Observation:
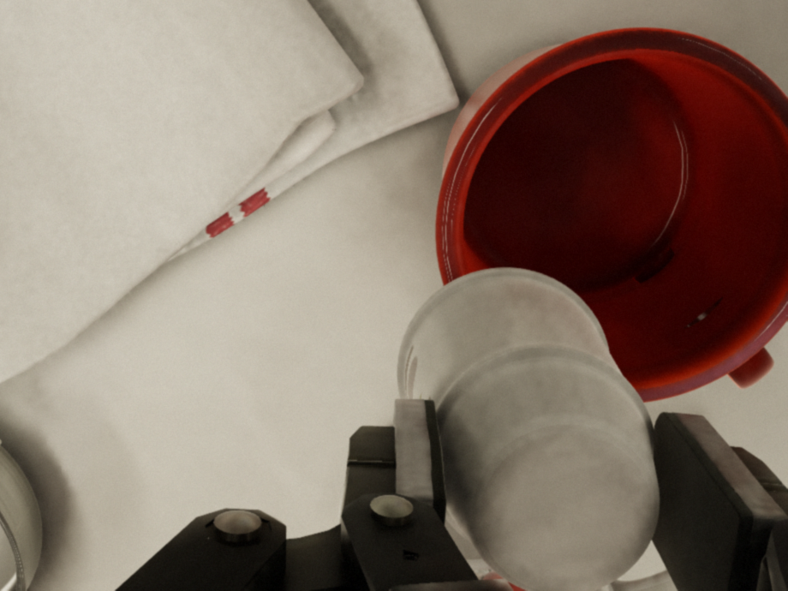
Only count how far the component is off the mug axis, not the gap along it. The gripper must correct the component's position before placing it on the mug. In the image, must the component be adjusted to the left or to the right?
To the right
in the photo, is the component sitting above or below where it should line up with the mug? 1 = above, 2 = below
2
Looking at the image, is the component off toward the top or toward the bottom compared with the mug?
It's off toward the bottom of the image.
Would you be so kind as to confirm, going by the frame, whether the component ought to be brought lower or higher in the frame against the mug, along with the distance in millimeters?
Higher, 26 mm
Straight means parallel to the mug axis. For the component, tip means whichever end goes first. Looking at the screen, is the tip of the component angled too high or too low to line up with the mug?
Too low
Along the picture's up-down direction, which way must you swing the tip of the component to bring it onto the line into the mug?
Upward
